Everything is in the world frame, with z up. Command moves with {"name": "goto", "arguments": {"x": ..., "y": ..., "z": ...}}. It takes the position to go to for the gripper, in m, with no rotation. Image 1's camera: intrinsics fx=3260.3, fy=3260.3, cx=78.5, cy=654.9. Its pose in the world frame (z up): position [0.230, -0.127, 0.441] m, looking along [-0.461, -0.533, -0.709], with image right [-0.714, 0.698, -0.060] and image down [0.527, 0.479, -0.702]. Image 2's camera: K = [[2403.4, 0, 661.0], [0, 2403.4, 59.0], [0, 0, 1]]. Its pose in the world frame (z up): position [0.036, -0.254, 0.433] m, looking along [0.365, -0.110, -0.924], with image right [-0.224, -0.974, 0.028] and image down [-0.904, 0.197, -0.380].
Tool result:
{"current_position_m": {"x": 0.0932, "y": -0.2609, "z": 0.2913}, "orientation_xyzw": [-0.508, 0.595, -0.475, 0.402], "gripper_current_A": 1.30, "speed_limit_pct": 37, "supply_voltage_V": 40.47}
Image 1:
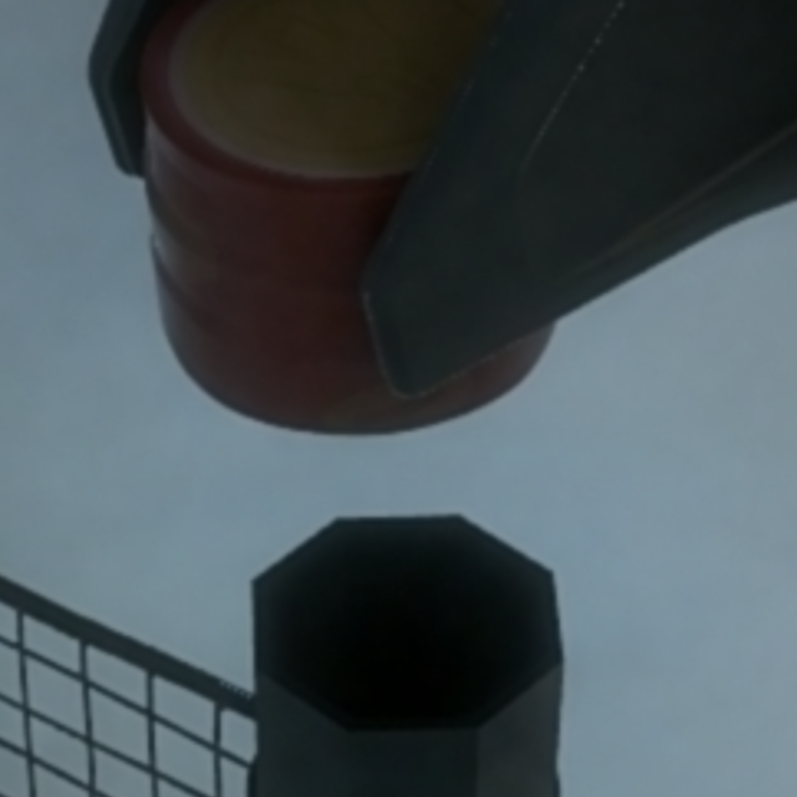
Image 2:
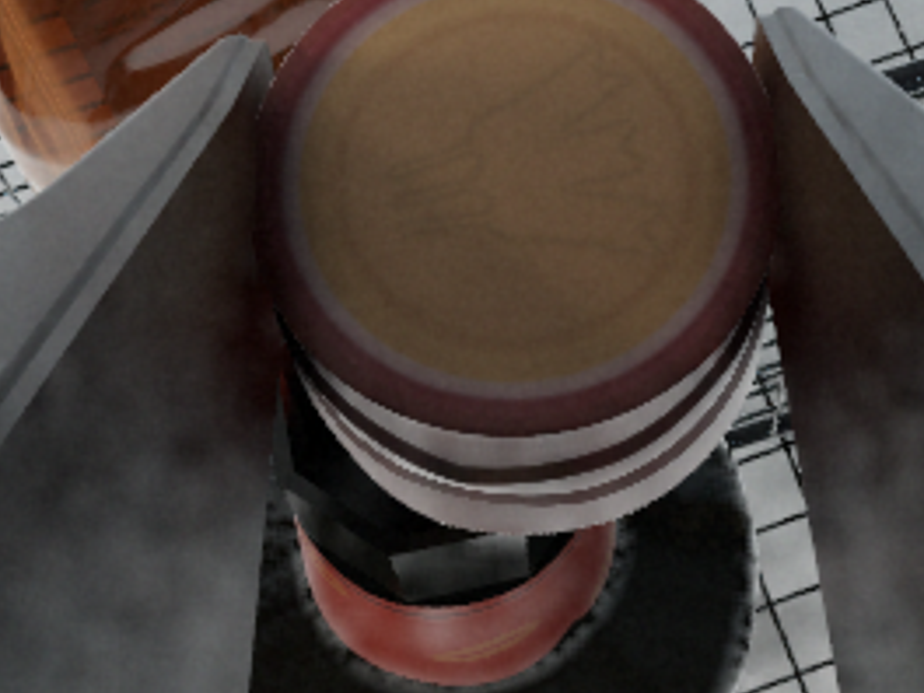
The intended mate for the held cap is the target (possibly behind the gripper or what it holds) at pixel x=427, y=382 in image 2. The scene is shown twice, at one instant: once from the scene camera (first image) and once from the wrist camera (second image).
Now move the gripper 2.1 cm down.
{"name": "goto", "arguments": {"x": 0.0932, "y": -0.2609, "z": 0.2703}}

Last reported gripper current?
1.30 A

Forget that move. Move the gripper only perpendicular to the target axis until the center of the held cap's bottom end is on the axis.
{"name": "goto", "arguments": {"x": 0.0967, "y": -0.2529, "z": 0.2913}}
